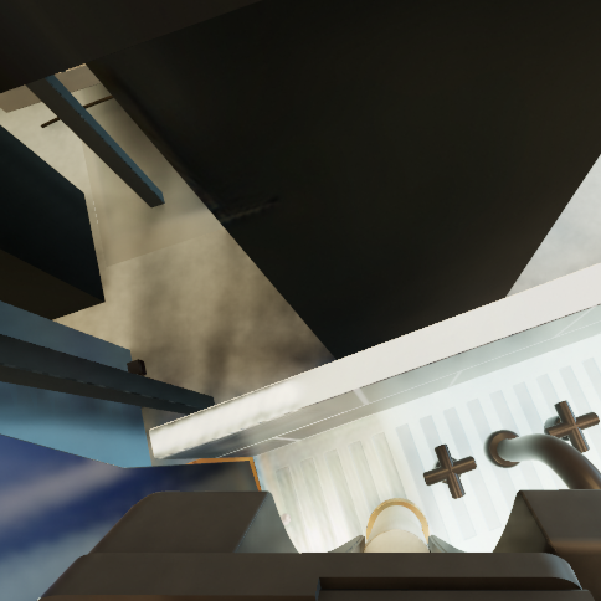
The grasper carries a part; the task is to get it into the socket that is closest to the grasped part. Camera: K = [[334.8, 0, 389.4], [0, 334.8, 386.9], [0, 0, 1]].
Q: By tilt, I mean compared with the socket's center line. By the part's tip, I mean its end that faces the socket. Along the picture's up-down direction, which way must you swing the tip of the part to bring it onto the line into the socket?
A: Upward

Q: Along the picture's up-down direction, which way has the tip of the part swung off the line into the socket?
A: Downward

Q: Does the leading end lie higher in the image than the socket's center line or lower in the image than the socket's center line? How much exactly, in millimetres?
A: 2.9 mm higher

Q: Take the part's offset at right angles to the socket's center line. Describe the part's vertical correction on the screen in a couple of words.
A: Move it down
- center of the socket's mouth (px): (397, 533)
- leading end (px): (396, 529)
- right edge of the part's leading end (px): (419, 529)
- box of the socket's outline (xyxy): [372, 507, 423, 561]
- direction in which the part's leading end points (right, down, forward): [0.02, 0.24, 0.97]
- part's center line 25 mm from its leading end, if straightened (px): (396, 539)
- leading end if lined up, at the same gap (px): (397, 534)
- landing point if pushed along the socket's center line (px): (396, 529)
